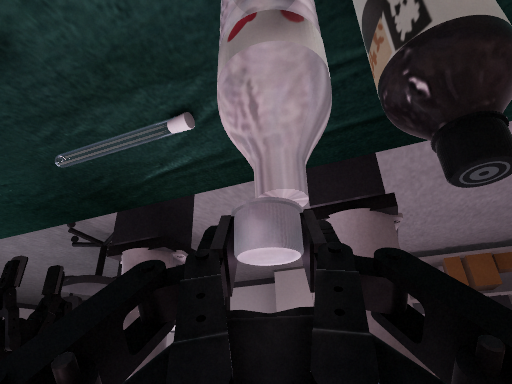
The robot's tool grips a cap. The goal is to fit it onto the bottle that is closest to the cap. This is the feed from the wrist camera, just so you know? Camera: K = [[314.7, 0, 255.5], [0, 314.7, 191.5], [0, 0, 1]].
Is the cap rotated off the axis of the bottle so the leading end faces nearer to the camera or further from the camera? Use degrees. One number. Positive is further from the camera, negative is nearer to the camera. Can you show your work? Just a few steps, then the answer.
If it were straight, the cap would be seen about 66° from end-on
It's seen about 66° from end-on
Its tail end leans 66 - 66 = 0°
Answer: 0
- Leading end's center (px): (266,212)
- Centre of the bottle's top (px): (282,201)
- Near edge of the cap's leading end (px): (264,196)
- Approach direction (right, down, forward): [-0.03, -0.88, 0.47]
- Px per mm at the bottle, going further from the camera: 0.9
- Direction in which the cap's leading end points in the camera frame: [-0.03, -0.88, 0.46]
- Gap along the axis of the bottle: 5.5 mm
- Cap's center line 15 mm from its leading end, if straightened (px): (268,242)
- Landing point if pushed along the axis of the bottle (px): (266,202)
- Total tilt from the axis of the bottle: 0°
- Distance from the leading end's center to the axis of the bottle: 7.8 mm
